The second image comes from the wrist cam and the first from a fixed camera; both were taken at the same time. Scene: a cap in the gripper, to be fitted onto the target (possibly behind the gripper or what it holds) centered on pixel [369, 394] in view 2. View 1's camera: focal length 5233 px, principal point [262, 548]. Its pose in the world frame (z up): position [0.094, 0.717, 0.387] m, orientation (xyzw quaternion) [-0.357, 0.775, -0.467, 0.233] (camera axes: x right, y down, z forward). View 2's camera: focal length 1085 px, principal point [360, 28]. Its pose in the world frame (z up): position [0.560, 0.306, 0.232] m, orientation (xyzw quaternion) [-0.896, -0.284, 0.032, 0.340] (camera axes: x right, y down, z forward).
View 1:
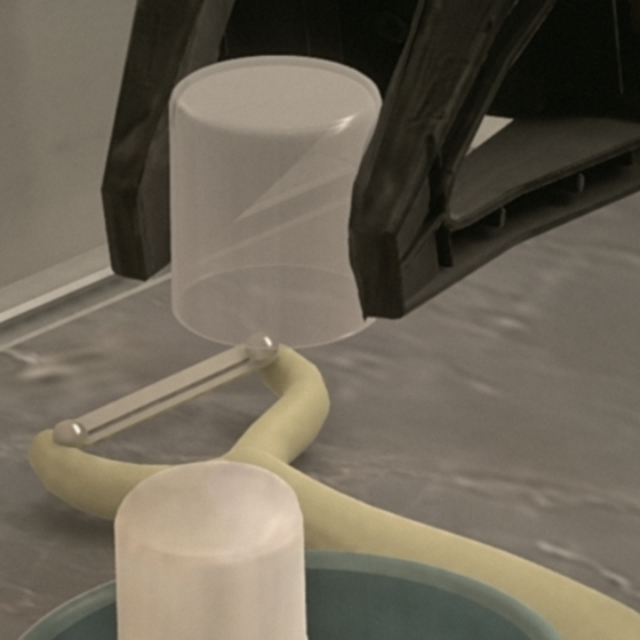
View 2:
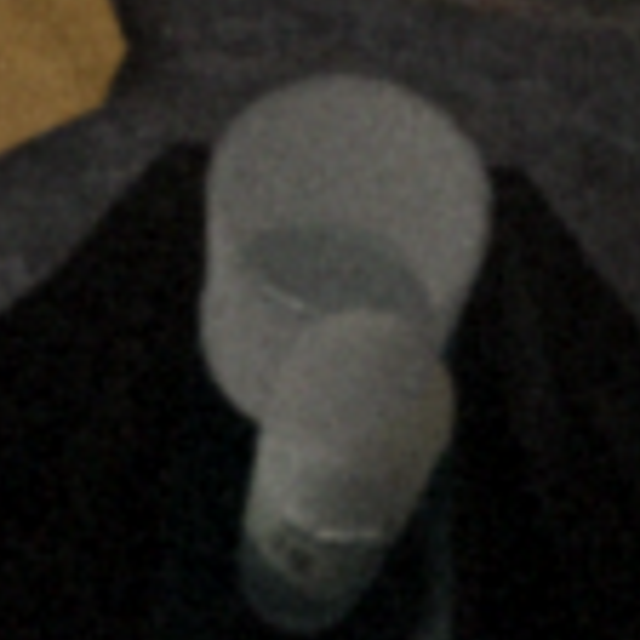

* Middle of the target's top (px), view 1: [213, 481]
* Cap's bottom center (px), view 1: [277, 305]
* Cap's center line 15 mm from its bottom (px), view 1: [276, 191]
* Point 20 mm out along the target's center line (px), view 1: [208, 334]
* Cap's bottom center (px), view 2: [322, 320]
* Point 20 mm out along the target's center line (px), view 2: [394, 328]
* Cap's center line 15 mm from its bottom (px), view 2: [337, 256]
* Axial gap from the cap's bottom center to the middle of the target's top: 24 mm
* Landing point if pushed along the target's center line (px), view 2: [301, 403]
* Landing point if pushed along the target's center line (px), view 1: [282, 484]
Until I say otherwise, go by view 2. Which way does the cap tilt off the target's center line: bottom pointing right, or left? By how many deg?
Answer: 1 degree right
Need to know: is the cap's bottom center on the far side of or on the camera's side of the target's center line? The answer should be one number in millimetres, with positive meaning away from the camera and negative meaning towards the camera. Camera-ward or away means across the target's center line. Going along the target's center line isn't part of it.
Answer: -4
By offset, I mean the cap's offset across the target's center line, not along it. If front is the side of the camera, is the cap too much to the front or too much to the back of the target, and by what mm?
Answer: Too much to the front, 4 mm.
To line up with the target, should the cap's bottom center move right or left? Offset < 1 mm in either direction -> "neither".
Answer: Right
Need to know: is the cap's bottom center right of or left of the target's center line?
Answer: Left
